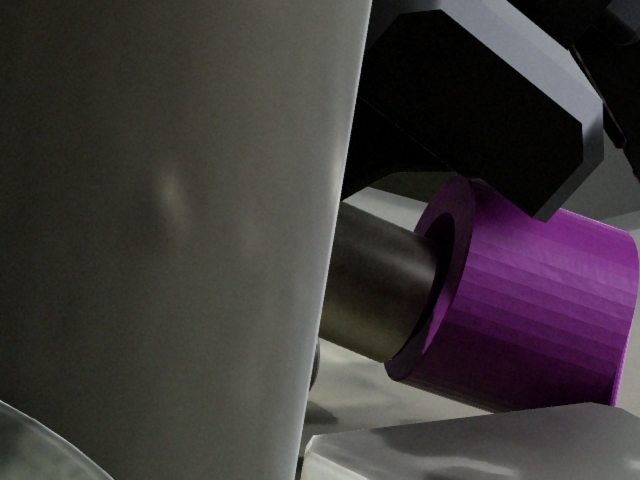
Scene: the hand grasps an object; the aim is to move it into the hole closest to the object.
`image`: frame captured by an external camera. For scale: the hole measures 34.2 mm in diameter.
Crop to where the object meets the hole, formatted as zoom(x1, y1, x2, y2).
zoom(260, 180, 560, 480)
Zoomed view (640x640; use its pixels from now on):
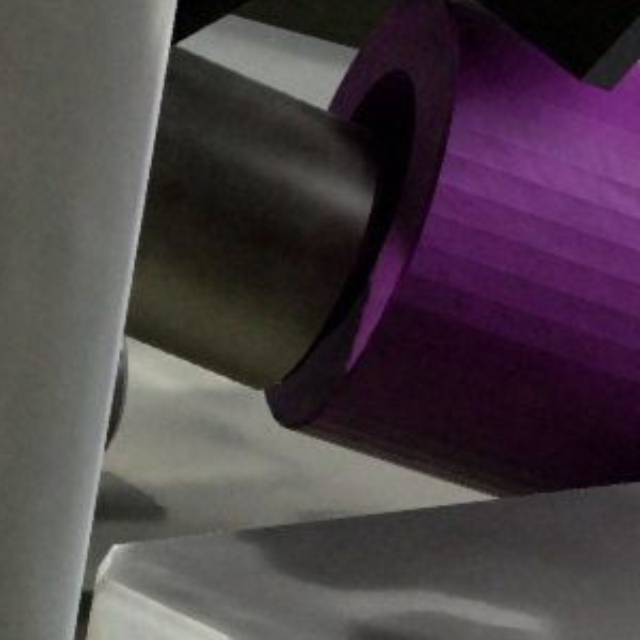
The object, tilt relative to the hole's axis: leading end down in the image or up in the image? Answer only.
down
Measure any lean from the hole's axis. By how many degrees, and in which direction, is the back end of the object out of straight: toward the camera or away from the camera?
2°, toward the camera
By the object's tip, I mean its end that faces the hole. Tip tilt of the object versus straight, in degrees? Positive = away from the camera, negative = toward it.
+2°
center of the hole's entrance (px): (354, 205)
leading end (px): (316, 261)
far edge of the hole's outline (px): (316, 193)
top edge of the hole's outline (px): (400, 68)
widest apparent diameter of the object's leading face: 284 px
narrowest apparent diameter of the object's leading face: 87 px
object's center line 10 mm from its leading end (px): (242, 230)
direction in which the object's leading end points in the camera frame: [0.89, 0.38, 0.26]
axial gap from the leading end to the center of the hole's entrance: 2.2 mm
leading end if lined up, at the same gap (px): (337, 199)
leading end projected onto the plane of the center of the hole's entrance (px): (333, 267)
